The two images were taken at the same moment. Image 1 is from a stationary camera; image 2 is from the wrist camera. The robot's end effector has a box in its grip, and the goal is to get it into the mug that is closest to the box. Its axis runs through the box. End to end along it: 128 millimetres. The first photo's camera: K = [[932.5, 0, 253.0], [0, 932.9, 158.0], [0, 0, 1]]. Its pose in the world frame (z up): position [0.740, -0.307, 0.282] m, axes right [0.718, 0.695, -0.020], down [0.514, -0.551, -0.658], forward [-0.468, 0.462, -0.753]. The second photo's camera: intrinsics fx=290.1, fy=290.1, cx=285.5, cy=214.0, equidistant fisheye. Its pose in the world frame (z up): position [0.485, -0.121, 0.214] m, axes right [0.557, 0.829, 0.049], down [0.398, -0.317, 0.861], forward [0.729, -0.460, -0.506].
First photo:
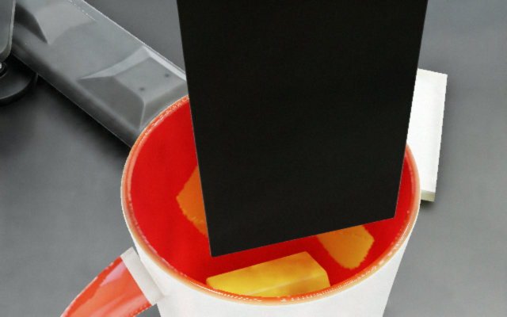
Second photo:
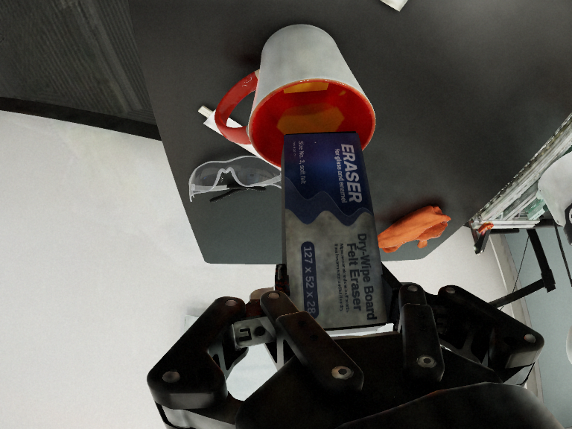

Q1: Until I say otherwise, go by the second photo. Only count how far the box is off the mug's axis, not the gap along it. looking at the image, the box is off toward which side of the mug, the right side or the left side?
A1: the right side
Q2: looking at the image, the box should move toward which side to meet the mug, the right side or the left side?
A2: the left side
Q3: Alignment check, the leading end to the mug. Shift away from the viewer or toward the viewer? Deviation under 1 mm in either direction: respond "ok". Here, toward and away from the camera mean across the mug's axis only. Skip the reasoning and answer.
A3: Toward
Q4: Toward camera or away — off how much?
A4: 11.8 mm away from the camera.
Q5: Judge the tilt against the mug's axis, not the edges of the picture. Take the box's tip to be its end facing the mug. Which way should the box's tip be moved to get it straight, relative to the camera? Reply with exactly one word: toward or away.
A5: away
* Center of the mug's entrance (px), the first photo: [270, 176]
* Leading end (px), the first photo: [291, 199]
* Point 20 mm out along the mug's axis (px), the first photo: [269, 131]
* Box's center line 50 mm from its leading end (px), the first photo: [295, 79]
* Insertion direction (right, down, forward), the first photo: [0.02, 0.66, 0.75]
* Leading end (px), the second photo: [317, 145]
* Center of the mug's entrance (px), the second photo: [313, 132]
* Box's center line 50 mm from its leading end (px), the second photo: [326, 205]
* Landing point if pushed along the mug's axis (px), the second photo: [317, 143]
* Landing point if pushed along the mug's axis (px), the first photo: [291, 203]
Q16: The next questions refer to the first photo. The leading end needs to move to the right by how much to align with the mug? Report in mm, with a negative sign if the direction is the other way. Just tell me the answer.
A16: -6.2
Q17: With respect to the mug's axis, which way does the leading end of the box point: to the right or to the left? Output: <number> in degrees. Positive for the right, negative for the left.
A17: -0.7
